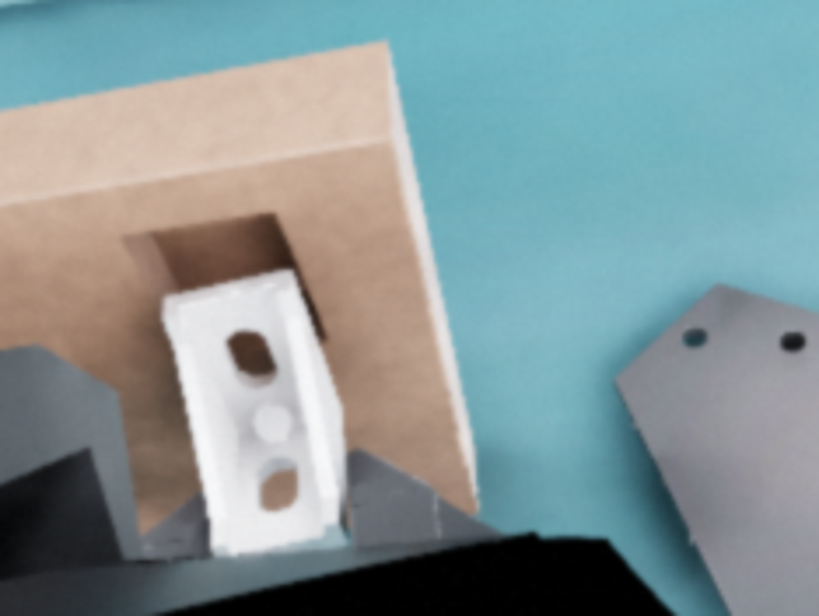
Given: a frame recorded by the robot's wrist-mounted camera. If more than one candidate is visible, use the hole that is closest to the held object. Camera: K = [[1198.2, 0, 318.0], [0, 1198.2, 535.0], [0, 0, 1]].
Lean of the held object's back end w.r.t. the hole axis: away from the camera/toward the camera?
Toward
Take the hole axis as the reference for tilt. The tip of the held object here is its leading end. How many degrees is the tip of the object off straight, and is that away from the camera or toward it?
17°, away from the camera
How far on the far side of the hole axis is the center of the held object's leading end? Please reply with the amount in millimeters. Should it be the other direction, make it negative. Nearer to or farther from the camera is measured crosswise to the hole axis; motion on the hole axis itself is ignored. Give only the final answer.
+7
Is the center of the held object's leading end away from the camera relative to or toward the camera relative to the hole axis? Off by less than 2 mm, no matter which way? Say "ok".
Away
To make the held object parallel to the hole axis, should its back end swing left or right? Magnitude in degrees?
0 degrees
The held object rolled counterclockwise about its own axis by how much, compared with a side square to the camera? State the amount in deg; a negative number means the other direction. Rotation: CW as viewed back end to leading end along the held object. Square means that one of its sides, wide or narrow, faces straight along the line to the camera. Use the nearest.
+17
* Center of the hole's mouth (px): (228, 292)
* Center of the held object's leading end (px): (255, 357)
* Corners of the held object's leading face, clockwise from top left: (159, 298), (295, 266), (342, 410), (220, 437)
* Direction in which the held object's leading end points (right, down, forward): [-0.04, -0.74, 0.67]
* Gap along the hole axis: 7 mm
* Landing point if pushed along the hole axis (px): (255, 320)
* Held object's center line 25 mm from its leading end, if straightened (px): (253, 509)
